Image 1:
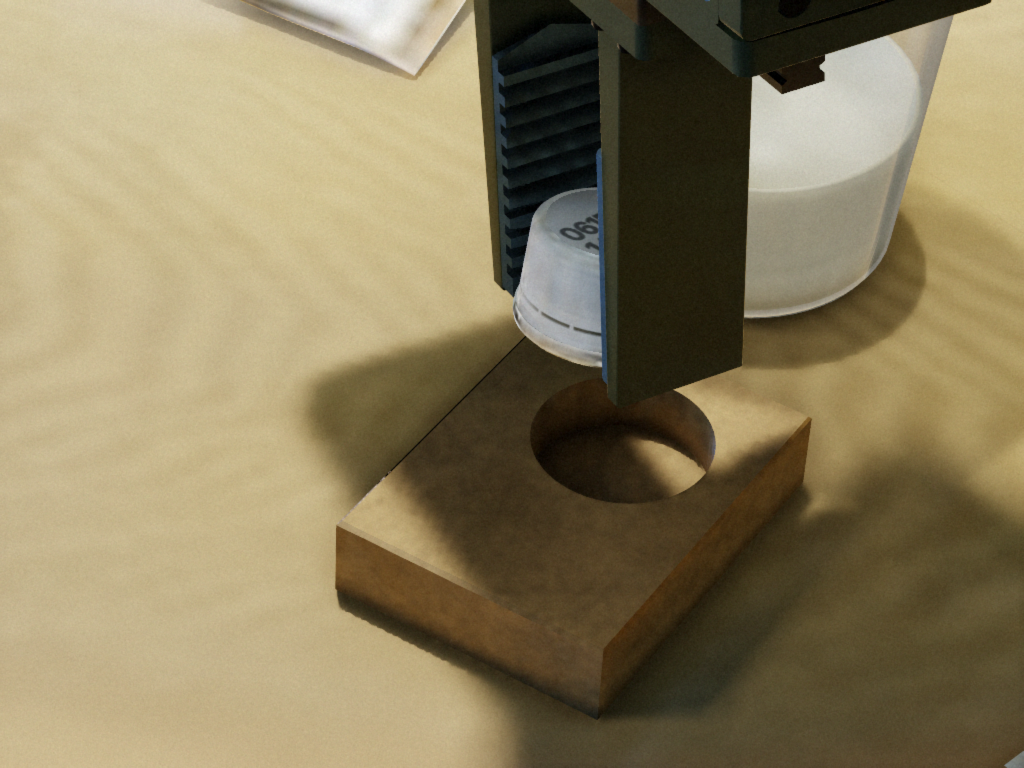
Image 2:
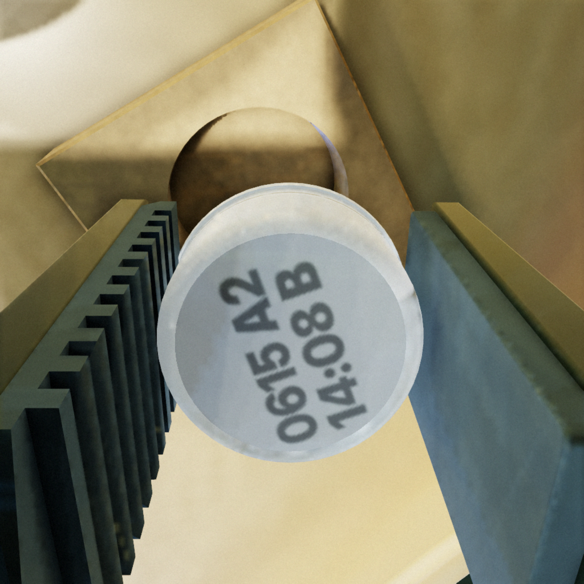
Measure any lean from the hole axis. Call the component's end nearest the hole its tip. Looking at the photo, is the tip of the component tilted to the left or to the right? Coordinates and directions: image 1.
To the left.
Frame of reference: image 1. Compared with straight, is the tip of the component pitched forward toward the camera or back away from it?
The tip is pitched forward toward the camera.
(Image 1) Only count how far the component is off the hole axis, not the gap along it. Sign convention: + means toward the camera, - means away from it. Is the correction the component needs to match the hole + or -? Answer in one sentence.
The correction is -.
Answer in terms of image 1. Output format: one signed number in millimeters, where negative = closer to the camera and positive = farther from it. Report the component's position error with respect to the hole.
-4
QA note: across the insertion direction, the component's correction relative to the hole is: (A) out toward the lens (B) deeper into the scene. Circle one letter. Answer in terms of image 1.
B
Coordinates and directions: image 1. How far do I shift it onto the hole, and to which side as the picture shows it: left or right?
5 mm to the right
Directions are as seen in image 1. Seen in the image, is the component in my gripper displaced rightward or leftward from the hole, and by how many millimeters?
Leftward, 5 mm
